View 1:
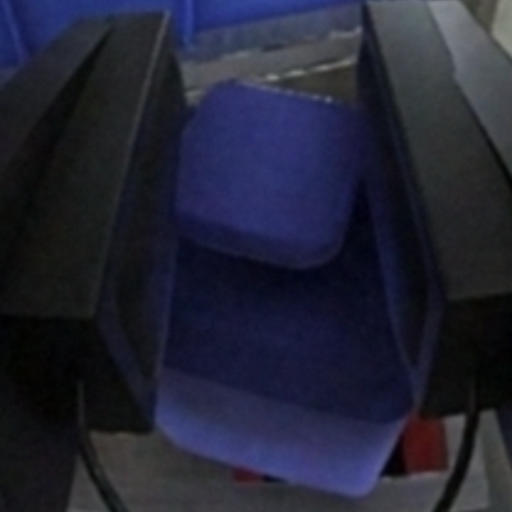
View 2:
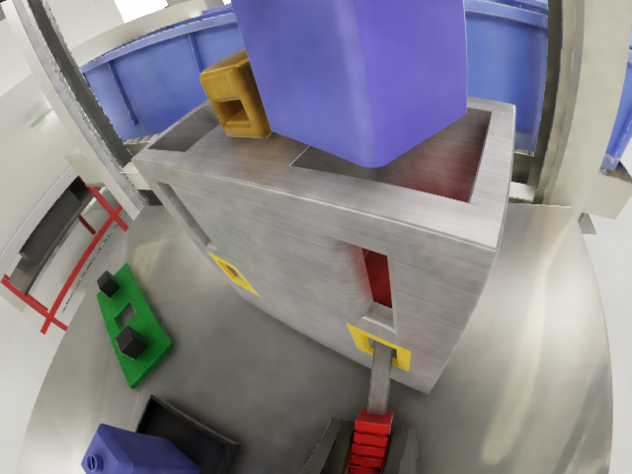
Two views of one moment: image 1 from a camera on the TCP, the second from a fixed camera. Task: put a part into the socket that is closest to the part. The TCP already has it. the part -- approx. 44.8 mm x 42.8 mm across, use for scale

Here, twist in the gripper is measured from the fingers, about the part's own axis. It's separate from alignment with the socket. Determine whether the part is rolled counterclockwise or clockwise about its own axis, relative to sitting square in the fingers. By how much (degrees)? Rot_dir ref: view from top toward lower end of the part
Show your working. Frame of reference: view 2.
Across its lower end, its midline runs from (308, 145) to (410, 97)
Square in the fingers, that would run from (329, 150) to (392, 94)
So it's rolled about 19° clockwise
Answer: 19° clockwise
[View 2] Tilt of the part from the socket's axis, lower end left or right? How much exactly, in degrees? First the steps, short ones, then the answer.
Lower end at (367, 116)
30 mm back along its center line: (349, 13)
If it were straight, that would be at (344, 15)
The difference has a component of 5.6 px right
At about 4.02 px/mm, that's 5.6 / 4.02 = 1.4 mm
Its top leans asin(1.4 / 30) = 3° that way, so its lower end points left
Answer: 3° left
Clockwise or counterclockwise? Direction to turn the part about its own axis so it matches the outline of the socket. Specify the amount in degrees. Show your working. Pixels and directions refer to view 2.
Across its lower end, its midline runs from (308, 145) to (410, 97)
Matched to the socket, that would run from (327, 150) to (393, 95)
So it's rolled about 17° clockwise
Answer: 17° counterclockwise
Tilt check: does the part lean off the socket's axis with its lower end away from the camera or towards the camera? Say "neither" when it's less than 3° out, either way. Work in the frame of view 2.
towards
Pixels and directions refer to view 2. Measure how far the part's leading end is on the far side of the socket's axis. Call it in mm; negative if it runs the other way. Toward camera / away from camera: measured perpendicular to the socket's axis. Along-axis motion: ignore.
+3.5
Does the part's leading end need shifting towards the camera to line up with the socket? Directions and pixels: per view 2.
yes
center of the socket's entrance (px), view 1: (336, 387)
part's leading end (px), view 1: (293, 388)
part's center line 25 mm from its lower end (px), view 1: (288, 351)
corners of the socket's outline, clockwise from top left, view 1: (234, 301), (426, 292), (449, 470), (233, 483)
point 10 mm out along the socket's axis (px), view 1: (337, 377)
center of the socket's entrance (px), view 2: (400, 131)
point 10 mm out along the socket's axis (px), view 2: (397, 99)
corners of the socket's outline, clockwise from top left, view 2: (290, 165), (361, 96), (491, 111), (468, 202)
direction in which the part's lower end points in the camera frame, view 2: [0.21, 0.70, 0.68]
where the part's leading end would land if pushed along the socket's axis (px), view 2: (369, 129)
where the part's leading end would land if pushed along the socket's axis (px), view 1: (294, 392)
